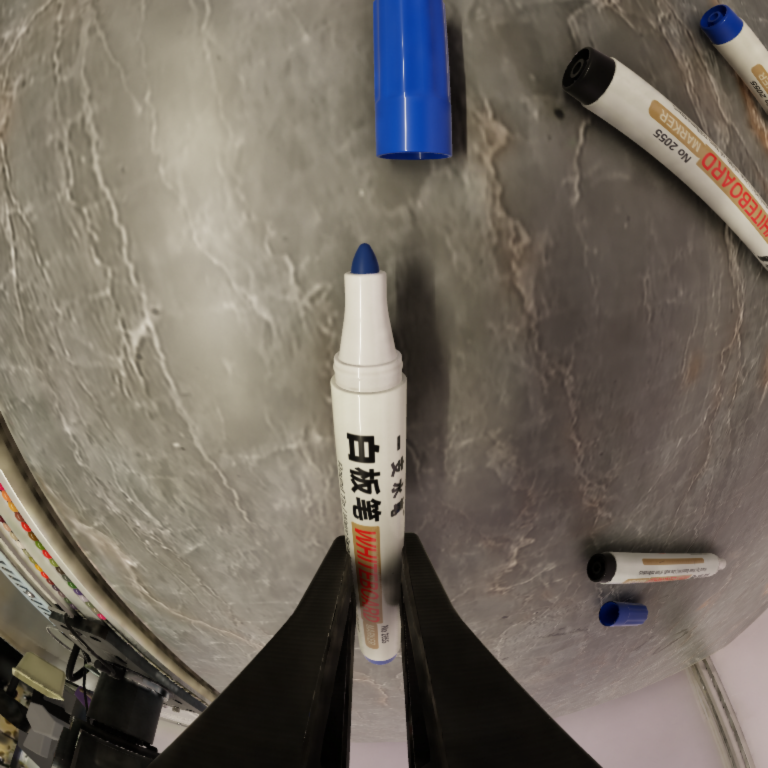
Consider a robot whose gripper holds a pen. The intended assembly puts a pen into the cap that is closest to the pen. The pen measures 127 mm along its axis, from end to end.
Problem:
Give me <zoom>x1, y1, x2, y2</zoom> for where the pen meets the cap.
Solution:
<zoom>130, 20, 500, 390</zoom>
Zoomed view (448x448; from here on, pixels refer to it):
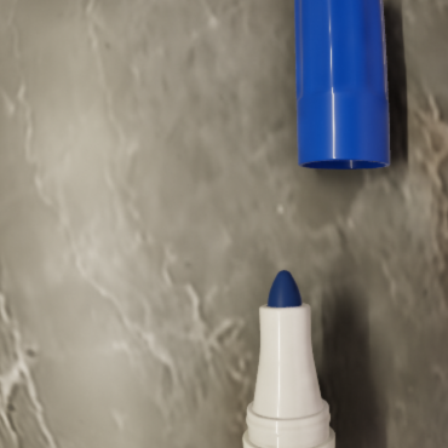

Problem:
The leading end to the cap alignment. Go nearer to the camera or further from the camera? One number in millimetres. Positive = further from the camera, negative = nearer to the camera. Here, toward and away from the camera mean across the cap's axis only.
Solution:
12

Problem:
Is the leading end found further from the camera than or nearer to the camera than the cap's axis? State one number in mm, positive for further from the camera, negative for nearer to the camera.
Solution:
-12

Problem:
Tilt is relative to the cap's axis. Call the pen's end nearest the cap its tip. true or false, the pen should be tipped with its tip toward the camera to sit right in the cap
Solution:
true

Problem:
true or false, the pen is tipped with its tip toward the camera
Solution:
false

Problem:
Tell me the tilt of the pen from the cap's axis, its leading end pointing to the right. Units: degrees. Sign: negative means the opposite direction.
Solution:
1

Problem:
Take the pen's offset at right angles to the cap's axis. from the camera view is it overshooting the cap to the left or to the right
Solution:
to the left

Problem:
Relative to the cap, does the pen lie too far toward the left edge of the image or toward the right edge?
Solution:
It lies too far toward the left edge.

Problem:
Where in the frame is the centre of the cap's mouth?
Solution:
[344, 164]

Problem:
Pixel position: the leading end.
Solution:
[283, 269]

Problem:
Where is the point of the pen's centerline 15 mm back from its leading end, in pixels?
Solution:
[286, 376]

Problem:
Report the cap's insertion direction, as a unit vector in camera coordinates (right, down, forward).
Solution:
[-0.03, -0.88, -0.47]

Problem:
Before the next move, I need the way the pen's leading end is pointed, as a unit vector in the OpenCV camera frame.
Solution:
[-0.01, -0.91, -0.41]

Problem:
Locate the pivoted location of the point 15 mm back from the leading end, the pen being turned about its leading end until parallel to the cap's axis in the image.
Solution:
[288, 374]

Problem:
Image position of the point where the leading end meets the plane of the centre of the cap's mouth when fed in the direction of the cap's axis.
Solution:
[279, 156]
